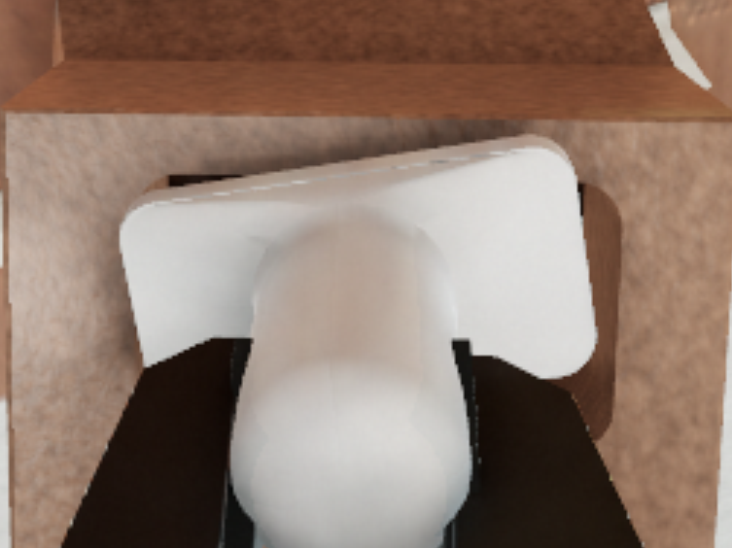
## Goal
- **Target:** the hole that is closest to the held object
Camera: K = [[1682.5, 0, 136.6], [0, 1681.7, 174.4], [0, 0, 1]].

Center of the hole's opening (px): [371, 313]
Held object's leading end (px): [355, 273]
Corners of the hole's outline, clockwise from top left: [133, 173], [625, 182], [611, 454], [135, 435]
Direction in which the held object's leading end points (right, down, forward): [0.13, -0.28, 0.95]
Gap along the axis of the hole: 2.3 mm
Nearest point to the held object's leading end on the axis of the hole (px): [371, 319]
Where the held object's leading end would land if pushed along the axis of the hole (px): [355, 268]
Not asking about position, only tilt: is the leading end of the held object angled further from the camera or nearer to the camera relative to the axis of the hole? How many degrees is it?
Nearer, 5°
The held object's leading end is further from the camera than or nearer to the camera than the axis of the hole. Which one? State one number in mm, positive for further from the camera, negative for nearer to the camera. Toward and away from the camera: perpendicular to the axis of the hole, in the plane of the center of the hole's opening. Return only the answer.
-5.1
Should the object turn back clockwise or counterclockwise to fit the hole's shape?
clockwise
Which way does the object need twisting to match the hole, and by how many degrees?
Clockwise, 10°
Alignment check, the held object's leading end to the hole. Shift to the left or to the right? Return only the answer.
Right
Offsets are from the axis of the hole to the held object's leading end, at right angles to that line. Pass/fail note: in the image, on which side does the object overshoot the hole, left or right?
Left
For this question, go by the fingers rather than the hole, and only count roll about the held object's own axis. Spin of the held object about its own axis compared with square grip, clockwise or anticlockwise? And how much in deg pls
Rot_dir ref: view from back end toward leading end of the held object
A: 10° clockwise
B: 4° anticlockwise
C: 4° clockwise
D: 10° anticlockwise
D
